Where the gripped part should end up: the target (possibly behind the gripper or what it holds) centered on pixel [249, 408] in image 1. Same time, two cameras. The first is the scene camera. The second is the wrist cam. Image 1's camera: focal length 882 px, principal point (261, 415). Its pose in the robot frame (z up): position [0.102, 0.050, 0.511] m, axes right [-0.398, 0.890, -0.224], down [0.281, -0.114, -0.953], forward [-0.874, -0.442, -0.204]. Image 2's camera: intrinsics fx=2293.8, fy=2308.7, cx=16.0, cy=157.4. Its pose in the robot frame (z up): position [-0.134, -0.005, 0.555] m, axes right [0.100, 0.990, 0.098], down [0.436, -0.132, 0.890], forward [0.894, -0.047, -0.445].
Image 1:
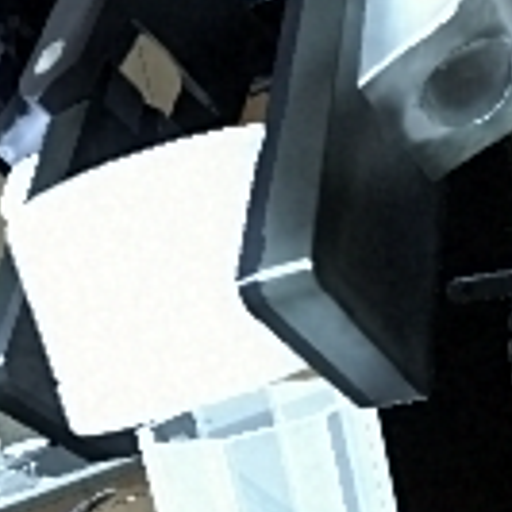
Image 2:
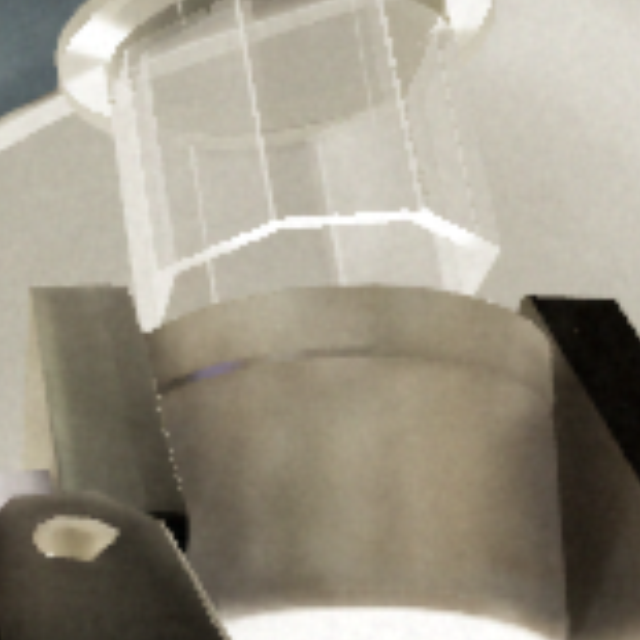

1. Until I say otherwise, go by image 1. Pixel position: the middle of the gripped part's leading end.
(224, 381)
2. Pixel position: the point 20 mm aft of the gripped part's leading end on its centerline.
(161, 189)
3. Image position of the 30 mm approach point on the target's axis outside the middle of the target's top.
(182, 125)
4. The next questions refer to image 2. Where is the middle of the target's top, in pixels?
(316, 291)
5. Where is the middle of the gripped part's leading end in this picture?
(329, 368)
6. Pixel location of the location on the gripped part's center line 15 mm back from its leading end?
(342, 570)
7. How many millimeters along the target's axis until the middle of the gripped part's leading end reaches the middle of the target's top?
4.2 mm
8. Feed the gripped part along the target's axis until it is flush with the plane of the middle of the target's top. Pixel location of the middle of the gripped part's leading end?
(320, 315)
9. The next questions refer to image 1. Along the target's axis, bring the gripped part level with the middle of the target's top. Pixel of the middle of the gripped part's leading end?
(234, 420)
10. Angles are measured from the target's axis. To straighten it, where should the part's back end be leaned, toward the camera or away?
It should be leaned toward the camera.
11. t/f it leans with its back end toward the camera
false
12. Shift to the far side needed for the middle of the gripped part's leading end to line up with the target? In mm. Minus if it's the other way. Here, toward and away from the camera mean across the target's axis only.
+4.3
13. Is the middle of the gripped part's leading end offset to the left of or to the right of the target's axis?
Left
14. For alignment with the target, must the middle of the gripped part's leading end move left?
No
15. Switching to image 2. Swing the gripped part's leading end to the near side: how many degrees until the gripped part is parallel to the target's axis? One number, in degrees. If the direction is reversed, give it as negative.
+1
